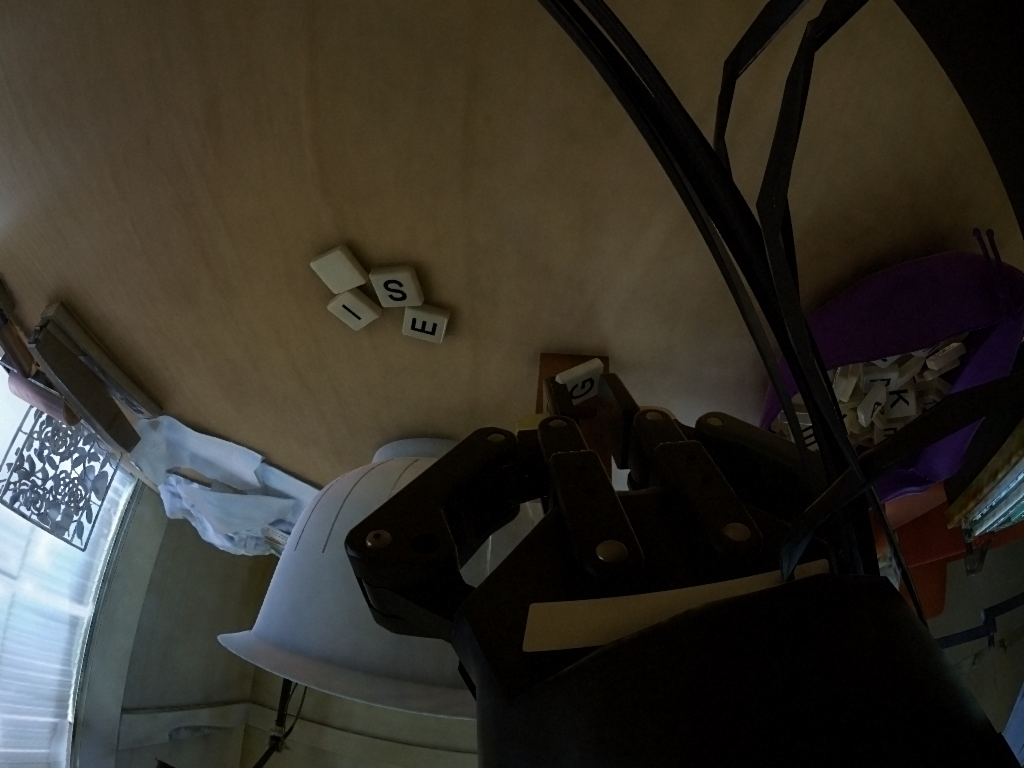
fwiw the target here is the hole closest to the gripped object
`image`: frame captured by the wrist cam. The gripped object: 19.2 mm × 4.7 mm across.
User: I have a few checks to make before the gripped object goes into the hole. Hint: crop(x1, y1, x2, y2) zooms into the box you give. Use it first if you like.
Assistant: crop(510, 340, 620, 450)
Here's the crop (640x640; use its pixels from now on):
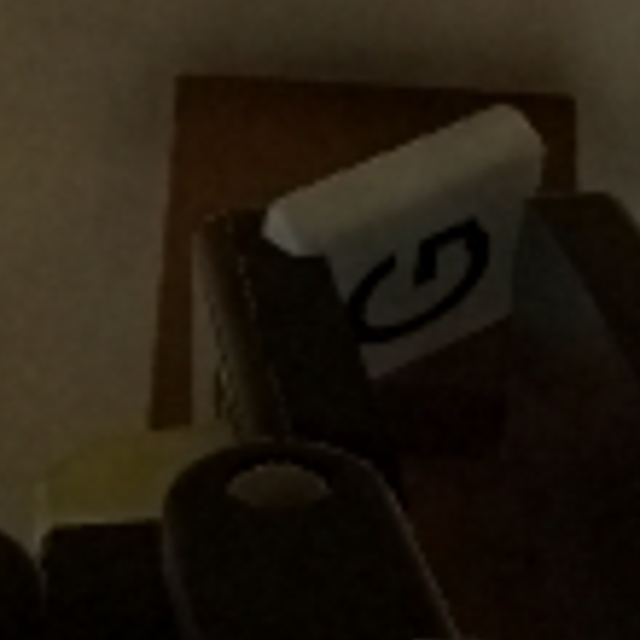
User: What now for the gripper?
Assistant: Roll the gripped object 32° clockwise, as seen from its back end. Then guide it straight in.
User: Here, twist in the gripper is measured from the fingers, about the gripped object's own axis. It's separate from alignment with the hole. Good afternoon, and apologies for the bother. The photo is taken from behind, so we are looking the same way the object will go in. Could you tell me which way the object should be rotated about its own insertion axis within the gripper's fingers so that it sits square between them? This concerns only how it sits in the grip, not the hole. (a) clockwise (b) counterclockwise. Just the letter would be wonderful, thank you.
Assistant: a
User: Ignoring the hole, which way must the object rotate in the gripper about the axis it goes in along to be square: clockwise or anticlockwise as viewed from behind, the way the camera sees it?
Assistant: clockwise
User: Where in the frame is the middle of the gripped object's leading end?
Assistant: (388, 345)
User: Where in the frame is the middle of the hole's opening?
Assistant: (372, 417)
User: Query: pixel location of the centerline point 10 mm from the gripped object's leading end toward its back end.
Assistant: (399, 258)
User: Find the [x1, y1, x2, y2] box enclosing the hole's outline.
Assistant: [227, 372, 514, 462]
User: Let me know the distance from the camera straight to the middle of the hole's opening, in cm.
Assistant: 18.7 cm
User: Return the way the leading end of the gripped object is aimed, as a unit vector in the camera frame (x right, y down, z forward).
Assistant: [0.05, 0.61, 0.79]
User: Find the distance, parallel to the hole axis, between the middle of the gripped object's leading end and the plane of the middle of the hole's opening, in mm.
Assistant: 9.3 mm
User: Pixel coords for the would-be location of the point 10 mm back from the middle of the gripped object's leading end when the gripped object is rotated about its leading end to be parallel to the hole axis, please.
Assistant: (400, 260)
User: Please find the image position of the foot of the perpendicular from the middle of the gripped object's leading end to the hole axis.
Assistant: (382, 344)
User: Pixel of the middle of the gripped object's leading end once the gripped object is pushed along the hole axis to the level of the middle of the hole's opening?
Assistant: (378, 418)
